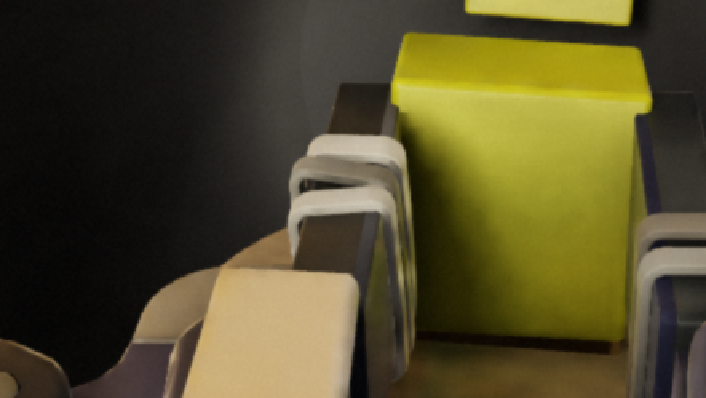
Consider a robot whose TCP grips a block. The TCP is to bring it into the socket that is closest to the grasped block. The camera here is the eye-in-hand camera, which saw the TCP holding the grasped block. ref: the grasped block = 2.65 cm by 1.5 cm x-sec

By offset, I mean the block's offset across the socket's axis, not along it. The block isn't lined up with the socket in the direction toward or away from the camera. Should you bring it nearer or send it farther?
Farther
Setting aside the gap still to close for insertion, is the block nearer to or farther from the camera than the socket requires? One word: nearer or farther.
nearer
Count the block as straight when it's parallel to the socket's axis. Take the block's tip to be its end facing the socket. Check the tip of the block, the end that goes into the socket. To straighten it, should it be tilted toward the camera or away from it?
Toward the camera
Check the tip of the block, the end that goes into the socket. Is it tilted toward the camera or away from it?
Away from it
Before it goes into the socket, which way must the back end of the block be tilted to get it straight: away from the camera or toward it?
The back end must be tilted 4° away from the camera.
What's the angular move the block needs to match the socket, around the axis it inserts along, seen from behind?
2 degrees clockwise
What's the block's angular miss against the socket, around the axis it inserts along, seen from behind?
2 degrees counterclockwise
